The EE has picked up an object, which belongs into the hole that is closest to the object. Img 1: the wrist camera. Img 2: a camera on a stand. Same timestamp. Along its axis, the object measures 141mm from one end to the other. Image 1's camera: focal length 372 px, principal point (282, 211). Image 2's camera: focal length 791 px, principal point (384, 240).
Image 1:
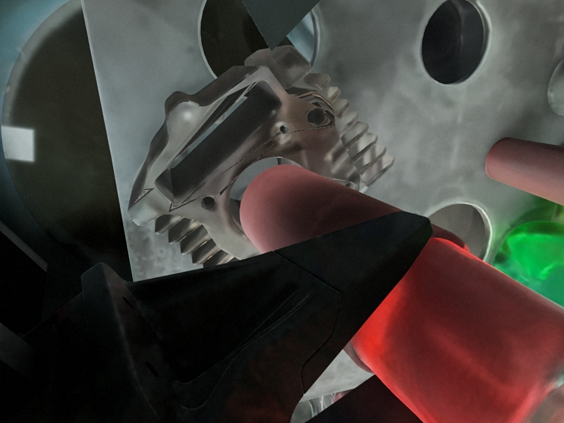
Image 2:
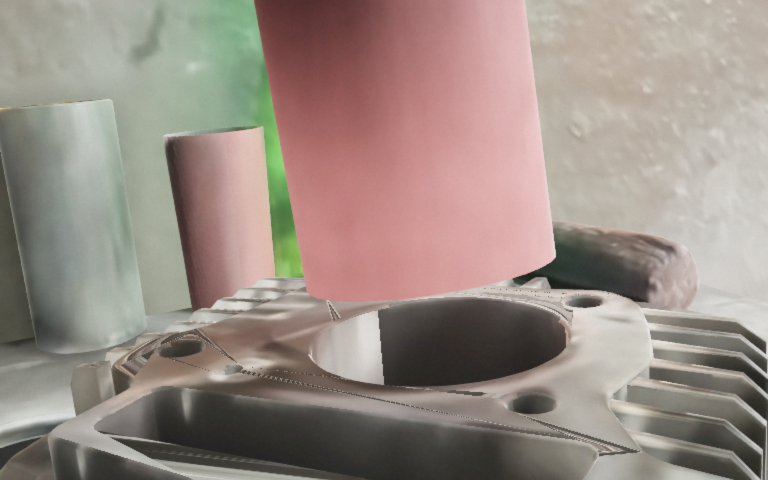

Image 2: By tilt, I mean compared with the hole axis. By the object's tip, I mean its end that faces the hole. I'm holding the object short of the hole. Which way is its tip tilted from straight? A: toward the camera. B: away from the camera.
A
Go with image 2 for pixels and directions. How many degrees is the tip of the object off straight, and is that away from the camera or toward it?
4°, toward the camera
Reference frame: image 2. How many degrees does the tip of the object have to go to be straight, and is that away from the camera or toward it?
4°, away from the camera
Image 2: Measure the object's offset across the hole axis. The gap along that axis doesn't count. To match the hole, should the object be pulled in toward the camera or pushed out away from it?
Pulled in
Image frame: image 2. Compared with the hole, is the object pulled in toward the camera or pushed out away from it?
Pushed out
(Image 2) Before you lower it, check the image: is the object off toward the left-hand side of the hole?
Yes
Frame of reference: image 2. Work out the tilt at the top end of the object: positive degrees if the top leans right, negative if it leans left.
-4°
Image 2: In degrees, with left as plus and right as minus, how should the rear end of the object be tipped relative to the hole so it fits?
-4°
